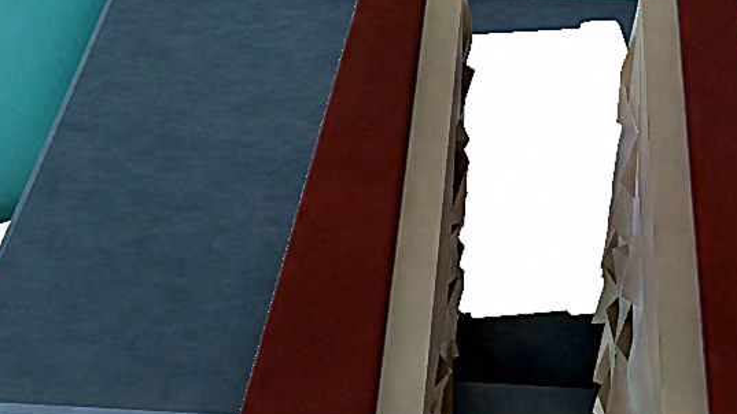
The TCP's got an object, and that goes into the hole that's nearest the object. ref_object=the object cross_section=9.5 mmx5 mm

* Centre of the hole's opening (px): x=515, y=341
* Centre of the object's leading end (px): x=525, y=292
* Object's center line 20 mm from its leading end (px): x=546, y=54
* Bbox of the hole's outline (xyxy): [415, 296, 611, 390]
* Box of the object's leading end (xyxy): [448, 260, 603, 326]
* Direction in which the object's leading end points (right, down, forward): [-0.06, 0.76, 0.65]
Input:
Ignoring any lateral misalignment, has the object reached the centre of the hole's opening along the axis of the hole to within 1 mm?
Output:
Yes
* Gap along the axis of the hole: 0 mm
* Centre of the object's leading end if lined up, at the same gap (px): x=515, y=338
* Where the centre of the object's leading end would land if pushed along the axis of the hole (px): x=525, y=296
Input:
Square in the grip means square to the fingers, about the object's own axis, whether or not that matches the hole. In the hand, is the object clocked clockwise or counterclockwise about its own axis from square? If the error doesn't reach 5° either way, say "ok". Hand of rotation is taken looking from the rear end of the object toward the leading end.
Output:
Counterclockwise
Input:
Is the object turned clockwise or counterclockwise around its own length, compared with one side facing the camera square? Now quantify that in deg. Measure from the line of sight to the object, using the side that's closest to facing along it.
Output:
Counterclockwise, 13°
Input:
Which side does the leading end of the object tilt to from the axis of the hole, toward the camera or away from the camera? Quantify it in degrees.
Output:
Away, 4°
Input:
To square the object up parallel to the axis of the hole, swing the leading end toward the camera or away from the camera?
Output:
Toward
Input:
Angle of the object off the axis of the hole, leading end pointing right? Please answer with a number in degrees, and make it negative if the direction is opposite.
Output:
-1
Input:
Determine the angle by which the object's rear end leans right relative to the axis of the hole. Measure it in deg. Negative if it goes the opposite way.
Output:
1
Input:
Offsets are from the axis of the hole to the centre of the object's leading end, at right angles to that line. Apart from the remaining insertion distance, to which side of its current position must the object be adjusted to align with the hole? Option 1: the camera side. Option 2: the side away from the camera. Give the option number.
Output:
1
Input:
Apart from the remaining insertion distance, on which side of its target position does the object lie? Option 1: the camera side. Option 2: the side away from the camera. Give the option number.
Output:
2
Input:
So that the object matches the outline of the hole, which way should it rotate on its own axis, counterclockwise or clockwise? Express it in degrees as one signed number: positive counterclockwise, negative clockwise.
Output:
-11
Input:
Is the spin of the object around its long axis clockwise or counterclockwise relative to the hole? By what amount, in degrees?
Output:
Counterclockwise, 11°
